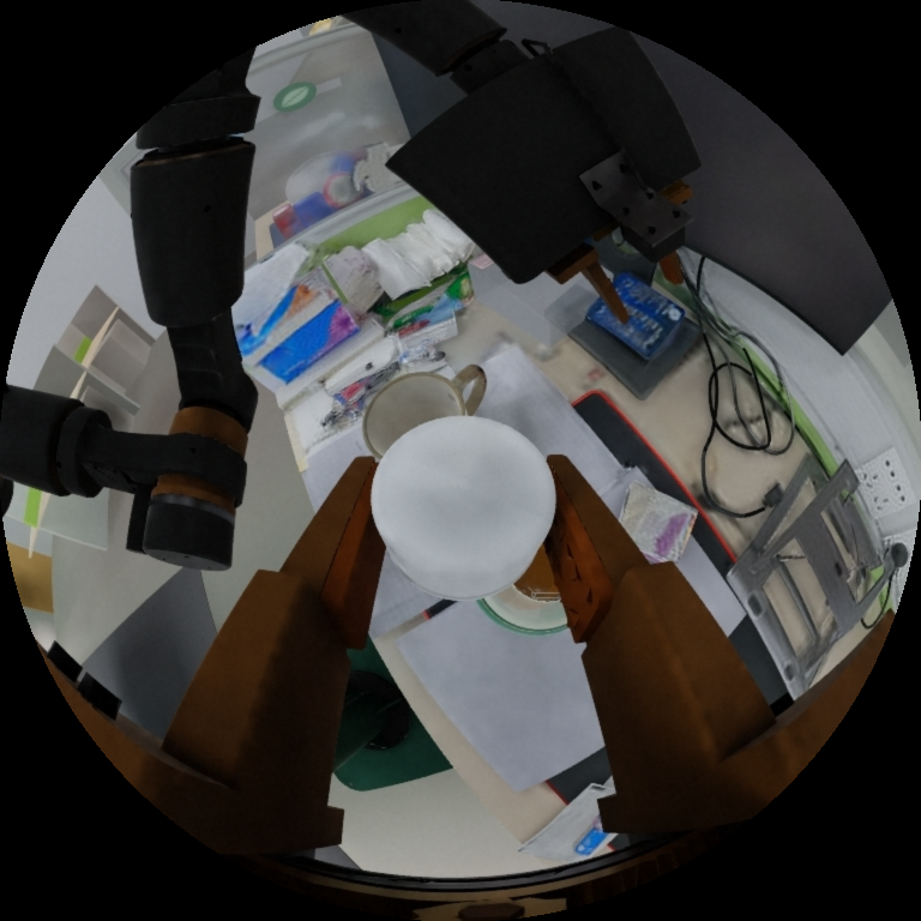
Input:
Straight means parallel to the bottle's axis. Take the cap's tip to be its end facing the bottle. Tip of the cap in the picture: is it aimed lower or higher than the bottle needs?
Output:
lower
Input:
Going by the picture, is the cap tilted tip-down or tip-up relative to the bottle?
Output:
tip-down
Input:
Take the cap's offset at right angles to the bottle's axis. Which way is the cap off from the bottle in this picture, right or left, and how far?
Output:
Left, 20.1 mm
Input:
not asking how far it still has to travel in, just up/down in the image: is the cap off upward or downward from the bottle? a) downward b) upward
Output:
b
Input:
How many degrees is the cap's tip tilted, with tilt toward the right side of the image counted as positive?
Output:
-10°
